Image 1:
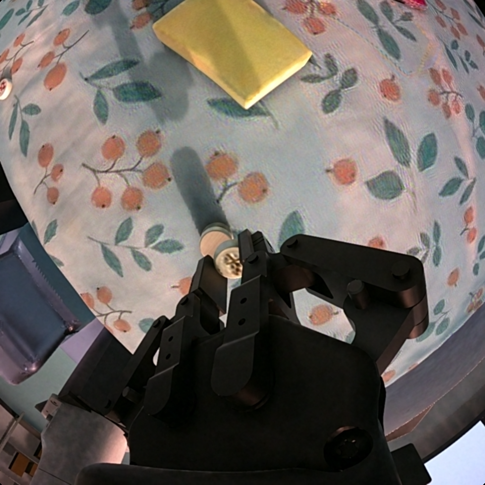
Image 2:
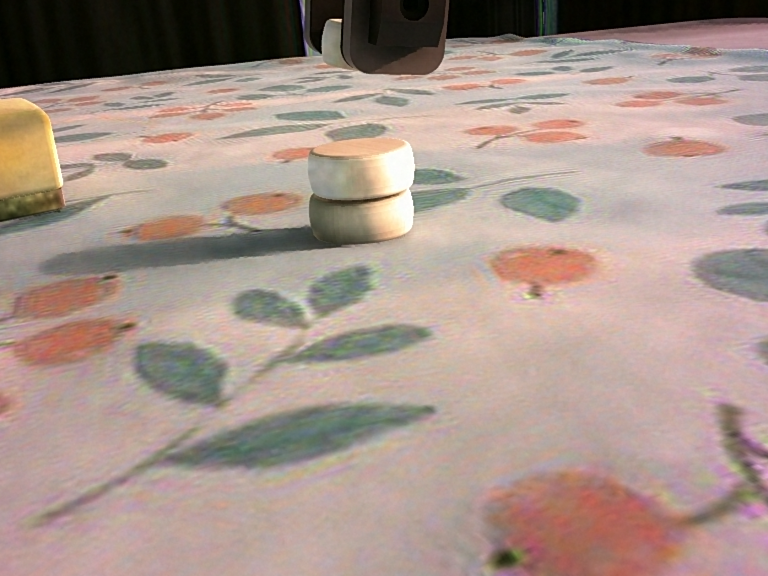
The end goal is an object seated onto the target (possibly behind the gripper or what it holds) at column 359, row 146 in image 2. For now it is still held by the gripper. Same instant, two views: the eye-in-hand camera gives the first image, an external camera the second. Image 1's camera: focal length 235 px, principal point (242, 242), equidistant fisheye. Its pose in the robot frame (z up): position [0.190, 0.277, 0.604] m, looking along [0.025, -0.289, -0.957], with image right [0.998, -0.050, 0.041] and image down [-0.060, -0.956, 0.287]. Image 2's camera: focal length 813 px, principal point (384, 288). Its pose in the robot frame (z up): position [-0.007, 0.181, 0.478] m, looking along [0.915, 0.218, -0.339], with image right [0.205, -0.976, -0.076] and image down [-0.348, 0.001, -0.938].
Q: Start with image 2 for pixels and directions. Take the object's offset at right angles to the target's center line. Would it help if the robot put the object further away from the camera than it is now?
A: No

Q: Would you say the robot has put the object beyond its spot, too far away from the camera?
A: Yes

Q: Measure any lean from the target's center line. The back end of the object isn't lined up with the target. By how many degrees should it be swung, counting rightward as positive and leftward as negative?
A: -10.8°

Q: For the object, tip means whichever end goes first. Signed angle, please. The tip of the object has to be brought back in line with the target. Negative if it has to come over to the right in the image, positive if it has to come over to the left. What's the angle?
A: -10.8°

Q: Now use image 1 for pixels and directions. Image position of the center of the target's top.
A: (215, 246)

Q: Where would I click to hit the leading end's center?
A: (233, 255)

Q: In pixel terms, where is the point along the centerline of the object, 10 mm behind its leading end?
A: (233, 263)

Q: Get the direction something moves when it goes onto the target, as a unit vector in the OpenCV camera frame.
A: [-0.04, -0.29, 0.96]

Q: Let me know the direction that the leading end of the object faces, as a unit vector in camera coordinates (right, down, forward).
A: [-0.08, -0.46, 0.89]

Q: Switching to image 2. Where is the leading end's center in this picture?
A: (372, 68)

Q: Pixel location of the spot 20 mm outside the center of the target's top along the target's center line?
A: (351, 56)

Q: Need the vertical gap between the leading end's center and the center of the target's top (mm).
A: 16.1

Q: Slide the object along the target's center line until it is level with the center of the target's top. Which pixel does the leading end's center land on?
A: (377, 136)

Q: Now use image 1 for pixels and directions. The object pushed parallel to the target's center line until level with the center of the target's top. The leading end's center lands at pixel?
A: (232, 247)

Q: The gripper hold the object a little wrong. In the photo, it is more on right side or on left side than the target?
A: Right side

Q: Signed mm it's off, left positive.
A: -12.3 mm
